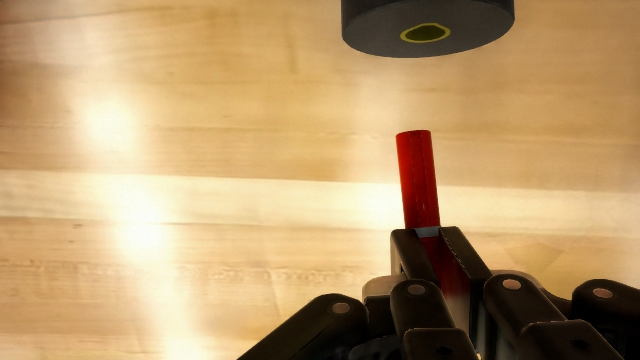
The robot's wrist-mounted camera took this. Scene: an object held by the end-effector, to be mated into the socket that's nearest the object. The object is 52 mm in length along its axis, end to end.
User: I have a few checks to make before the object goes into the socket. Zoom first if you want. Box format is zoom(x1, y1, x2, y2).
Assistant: zoom(240, 0, 600, 360)
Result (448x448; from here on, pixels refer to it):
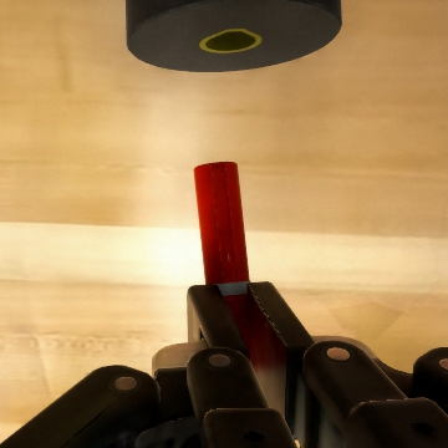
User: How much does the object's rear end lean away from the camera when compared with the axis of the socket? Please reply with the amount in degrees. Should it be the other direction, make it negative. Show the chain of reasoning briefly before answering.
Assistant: If it were straight, the object would be seen about 81° from end-on
It's seen about 81° from end-on
Its rear end leans 81 - 81 = 0°
So: 0
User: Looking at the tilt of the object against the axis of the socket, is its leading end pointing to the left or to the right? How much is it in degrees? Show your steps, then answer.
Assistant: Leading end at (215,165)
30 mm back along its center line: (227,281)
If it were straight, that would be at (219,281)
The difference has a component of 8.6 px to the right
At about 3.99 px/mm, that's 8.6 / 3.99 = 2.2 mm
Its rear end leans asin(2.2 / 30) = 4° that way, so its leading end points to the left
So: 4 degrees left
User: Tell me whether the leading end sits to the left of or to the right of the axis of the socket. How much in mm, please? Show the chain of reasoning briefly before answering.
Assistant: Leading end at (215,165), socket at (230,41)
Gap along the axis ≈ 32.2 mm
Pushed straight in, it lands at (211,43)
Its miss has a component of 19.2 px to the left
Scale that way ≈ 3.91 px/mm
Offset = 19.2 / 3.91 = 4.9 mm
So: 4.9 mm left
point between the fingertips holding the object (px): (227,316)
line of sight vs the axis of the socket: 71 degrees
